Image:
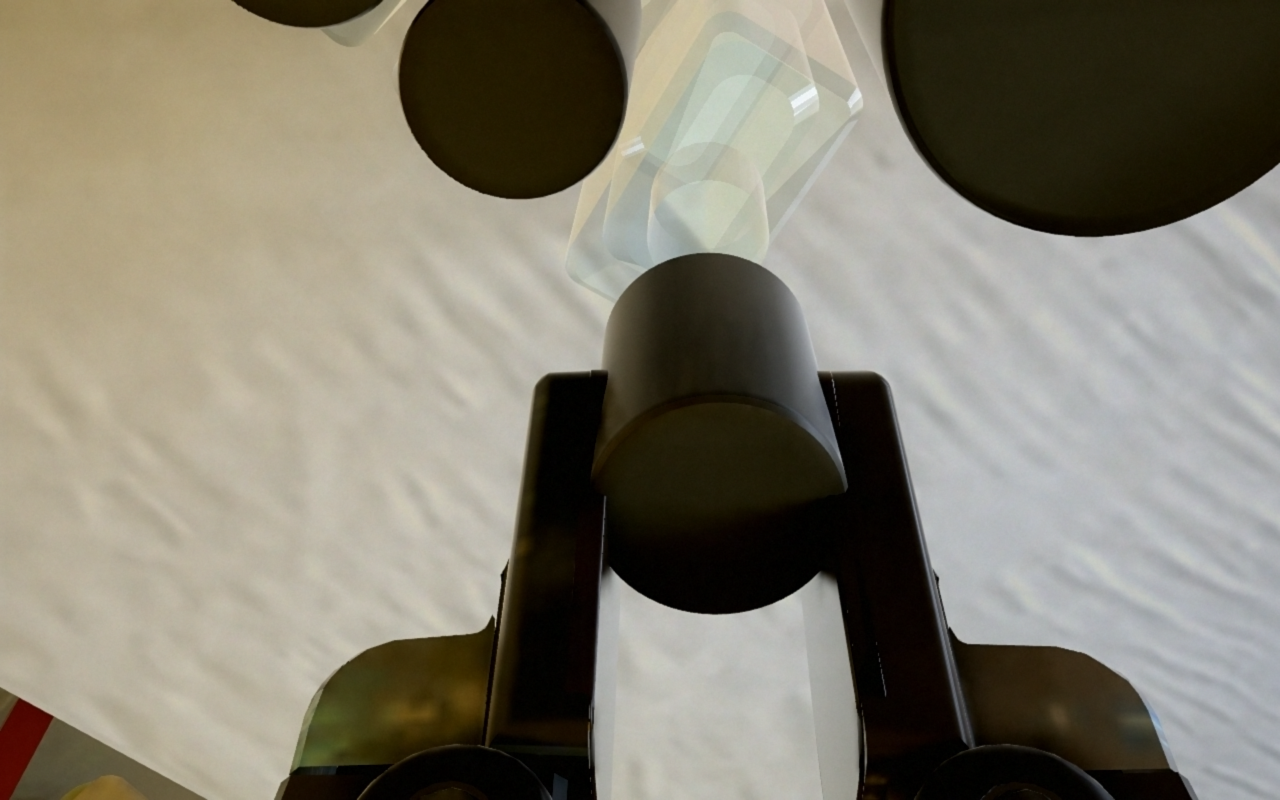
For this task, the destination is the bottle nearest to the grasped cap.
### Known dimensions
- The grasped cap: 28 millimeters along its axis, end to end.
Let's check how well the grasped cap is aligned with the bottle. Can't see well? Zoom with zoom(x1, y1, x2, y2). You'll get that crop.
zoom(460, 180, 1030, 750)
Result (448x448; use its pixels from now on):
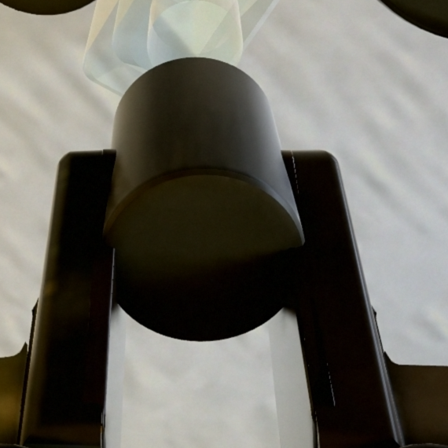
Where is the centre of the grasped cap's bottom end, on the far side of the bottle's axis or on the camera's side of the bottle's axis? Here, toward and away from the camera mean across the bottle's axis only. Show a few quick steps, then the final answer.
Leading end at (193, 132), bottle at (194, 45)
Gap along the axis ≈ 14.8 mm
Pushed straight on, it lands at (193, 79)
Its miss has a component of 33.3 px away from the camera
Scale that way ≈ 6.99 px/mm
Offset = 33.3 / 6.99 = 4.8 mm
Answer: Far side
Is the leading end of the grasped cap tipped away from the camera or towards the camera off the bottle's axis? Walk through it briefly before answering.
If it were straight, the grasped cap would be seen about 29° from end-on
It's seen about 26° from end-on
Its back end leans 29 - 26 = 3° towards the camera, so its leading end points away from the camera
Answer: Away
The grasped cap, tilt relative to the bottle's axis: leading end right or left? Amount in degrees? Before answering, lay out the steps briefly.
Leading end at (193, 132)
20 mm back along its center line: (199, 221)
If it were straight, that would be at (194, 228)
The difference has a component of 5.6 px right
At about 10.01 px/mm, that's 5.6 / 10.01 = 0.6 mm
Its back end leans asin(0.6 / 20) = 2° that way, so its leading end points left
Answer: 2° left
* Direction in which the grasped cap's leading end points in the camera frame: [0.02, -0.48, 0.88]
